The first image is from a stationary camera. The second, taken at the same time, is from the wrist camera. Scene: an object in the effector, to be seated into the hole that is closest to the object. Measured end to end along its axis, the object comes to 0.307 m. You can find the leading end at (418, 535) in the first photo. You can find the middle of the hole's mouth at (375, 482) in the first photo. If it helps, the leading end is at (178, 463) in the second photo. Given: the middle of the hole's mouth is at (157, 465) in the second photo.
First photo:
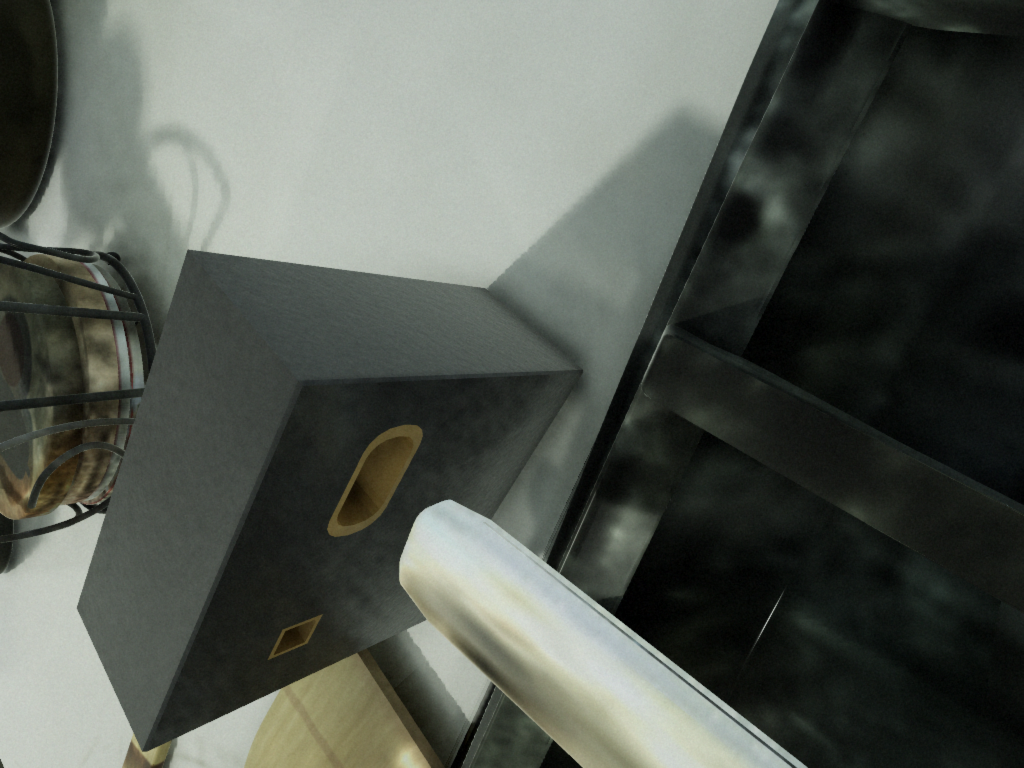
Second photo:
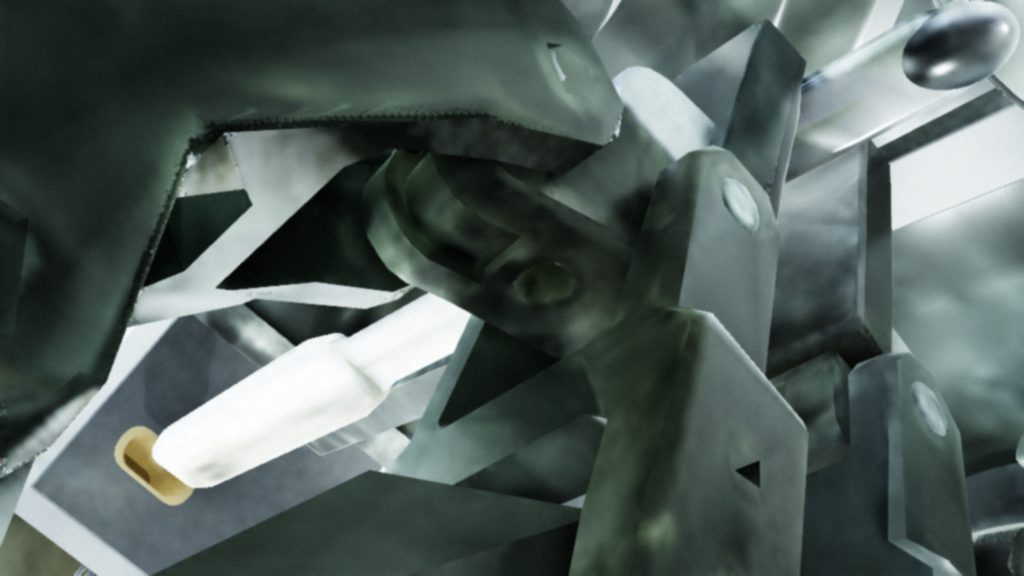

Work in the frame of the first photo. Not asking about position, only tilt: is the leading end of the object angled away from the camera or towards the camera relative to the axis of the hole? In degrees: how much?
3.2° away

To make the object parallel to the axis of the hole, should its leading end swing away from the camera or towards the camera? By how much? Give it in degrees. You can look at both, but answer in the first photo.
3.2° towards

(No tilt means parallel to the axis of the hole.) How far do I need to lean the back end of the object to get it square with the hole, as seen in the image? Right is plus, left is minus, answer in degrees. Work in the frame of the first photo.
-8.7°

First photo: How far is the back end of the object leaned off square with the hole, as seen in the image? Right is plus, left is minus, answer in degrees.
8.7°

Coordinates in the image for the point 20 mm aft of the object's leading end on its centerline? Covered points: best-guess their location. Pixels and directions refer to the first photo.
(509, 613)

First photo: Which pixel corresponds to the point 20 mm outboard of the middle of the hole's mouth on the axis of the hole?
(445, 566)

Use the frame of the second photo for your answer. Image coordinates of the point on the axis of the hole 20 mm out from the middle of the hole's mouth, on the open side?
(190, 461)

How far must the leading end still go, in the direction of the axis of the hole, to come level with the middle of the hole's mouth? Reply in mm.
12.9 mm

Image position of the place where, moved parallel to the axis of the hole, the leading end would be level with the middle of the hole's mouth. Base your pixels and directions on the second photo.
(157, 466)

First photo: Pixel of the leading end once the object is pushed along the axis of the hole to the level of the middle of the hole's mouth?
(374, 483)

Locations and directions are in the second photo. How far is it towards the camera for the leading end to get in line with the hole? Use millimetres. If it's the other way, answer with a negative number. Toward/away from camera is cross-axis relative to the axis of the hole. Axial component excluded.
0.1
